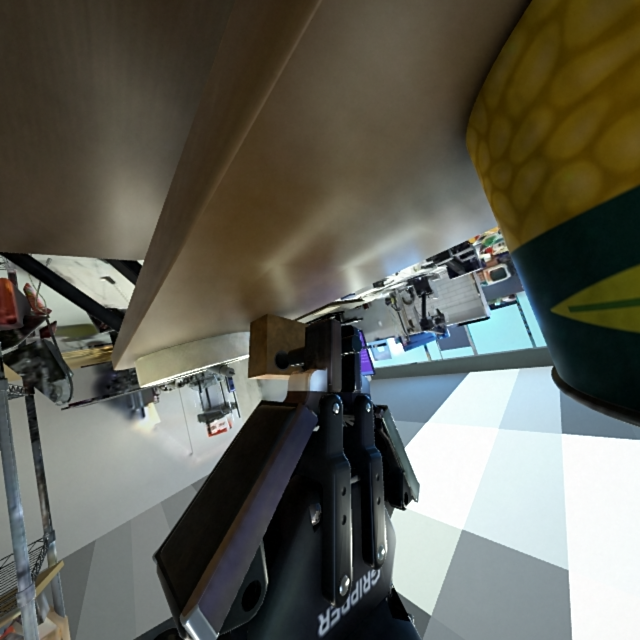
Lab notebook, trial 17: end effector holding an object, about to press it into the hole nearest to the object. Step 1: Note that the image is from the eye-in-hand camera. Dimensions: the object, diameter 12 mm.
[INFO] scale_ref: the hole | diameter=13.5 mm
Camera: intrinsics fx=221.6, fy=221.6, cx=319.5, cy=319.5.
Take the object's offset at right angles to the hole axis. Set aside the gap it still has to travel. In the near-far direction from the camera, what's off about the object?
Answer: It's too near the camera.
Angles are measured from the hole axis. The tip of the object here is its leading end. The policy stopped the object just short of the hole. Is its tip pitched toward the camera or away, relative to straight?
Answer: Its tip is pitched away from the camera.
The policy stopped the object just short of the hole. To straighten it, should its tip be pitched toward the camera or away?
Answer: Its tip should be pitched toward the camera.
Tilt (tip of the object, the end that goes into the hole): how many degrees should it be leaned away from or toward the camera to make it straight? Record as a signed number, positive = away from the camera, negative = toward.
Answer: -3.7°
